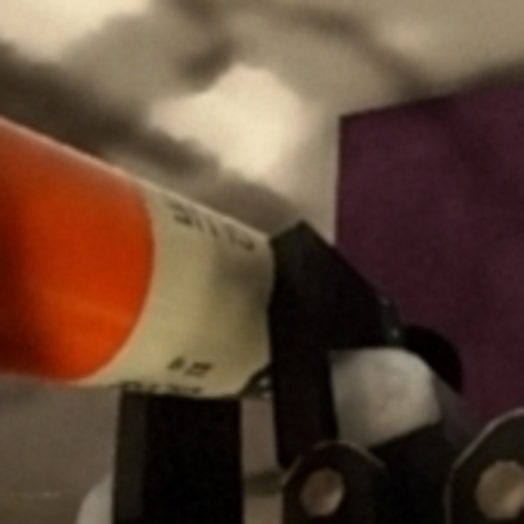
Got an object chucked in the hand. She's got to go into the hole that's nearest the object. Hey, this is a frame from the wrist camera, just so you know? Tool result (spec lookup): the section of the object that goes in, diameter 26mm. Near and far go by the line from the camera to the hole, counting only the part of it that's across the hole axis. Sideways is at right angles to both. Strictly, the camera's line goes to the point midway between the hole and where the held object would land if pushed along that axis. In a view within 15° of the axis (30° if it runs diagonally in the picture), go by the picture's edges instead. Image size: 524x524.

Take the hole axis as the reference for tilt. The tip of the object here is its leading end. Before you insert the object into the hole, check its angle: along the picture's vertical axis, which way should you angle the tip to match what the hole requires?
Down

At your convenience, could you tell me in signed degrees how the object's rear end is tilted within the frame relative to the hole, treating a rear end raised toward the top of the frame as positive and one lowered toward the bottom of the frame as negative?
-5°

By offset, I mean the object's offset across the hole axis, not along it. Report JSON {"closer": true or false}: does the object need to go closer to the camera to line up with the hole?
{"closer": true}

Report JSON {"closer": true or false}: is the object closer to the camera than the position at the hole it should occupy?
{"closer": false}

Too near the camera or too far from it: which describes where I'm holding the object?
Too far from it.

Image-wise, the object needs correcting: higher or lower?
Lower
